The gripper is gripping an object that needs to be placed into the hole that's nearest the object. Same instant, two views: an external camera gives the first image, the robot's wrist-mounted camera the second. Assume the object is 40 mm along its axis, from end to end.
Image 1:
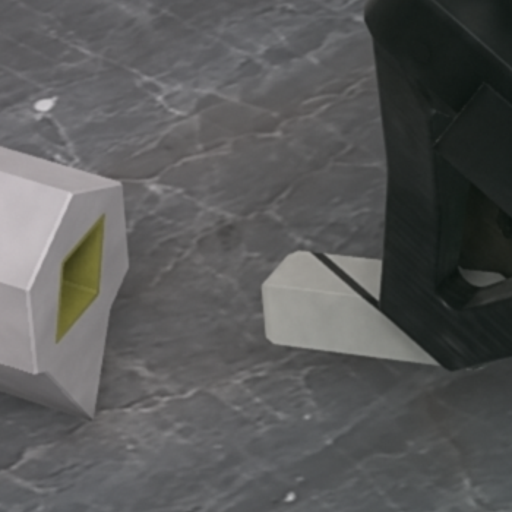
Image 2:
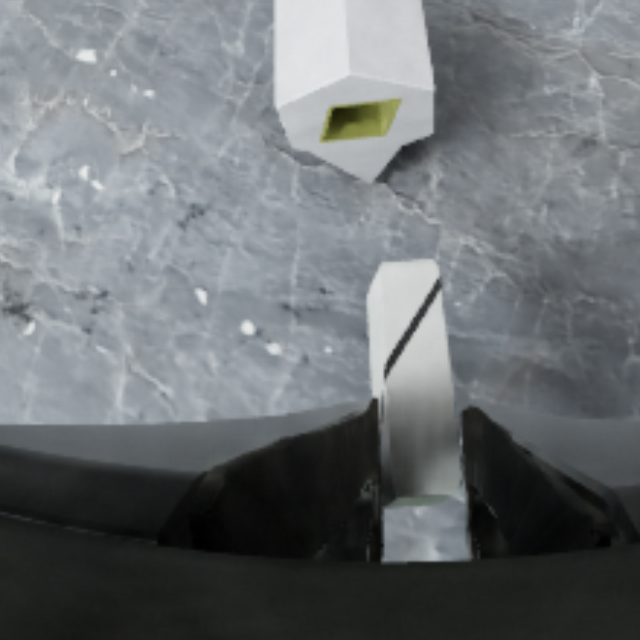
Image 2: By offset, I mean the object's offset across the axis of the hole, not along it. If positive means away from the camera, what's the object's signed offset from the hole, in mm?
-4.2 mm

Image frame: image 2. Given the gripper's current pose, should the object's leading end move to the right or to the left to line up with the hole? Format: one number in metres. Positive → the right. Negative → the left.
-0.0050

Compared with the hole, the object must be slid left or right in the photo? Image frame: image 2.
Left

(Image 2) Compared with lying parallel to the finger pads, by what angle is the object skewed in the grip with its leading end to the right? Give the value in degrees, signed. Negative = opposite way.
-3.9

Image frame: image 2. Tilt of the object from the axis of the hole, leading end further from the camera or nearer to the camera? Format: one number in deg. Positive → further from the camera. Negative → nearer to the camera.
+12.9

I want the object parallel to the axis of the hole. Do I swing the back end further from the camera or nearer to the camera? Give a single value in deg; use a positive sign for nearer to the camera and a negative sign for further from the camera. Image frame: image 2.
-12.9

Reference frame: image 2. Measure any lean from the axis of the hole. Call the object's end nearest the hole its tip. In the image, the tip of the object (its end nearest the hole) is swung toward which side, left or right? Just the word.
right

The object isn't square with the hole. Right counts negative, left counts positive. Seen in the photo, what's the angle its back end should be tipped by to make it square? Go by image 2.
-1.5°

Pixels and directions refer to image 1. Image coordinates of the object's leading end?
(276, 296)

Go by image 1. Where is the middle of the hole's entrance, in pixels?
(80, 278)

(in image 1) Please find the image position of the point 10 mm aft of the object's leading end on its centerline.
(330, 302)

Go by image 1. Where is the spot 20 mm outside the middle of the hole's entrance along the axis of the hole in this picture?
(189, 312)

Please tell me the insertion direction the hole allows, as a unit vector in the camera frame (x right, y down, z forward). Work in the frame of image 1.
[-0.86, -0.26, 0.43]

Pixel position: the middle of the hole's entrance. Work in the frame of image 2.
(358, 121)

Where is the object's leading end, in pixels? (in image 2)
(401, 272)

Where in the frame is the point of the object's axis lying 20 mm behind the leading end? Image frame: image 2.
(410, 380)

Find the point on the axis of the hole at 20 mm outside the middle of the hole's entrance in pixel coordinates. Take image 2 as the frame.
(367, 215)

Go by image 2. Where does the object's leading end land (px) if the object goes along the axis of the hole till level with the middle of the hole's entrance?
(383, 108)

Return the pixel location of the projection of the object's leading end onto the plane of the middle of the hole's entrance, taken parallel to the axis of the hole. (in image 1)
(94, 240)

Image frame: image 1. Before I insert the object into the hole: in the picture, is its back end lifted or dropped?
Lifted

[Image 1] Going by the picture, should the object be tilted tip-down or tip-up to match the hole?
tip-up
